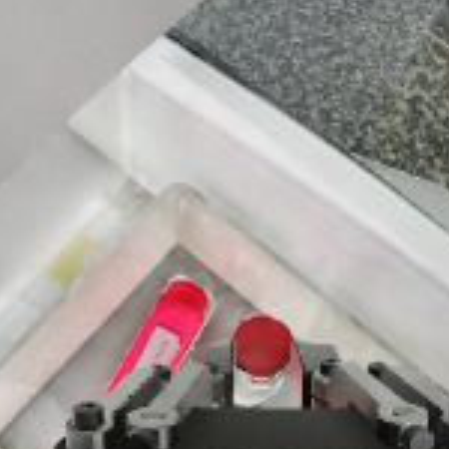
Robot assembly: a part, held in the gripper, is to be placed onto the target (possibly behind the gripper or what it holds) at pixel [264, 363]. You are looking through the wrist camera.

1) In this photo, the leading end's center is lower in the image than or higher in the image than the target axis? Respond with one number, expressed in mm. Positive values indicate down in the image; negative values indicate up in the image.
-5.2
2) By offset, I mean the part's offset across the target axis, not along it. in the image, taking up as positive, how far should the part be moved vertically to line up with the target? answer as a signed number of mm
-5.2 mm
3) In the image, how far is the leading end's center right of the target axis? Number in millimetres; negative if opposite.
-1.5
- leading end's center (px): (260, 349)
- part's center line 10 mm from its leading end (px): (261, 346)
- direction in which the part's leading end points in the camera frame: [0.09, 0.33, 0.94]
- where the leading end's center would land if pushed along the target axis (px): (259, 350)
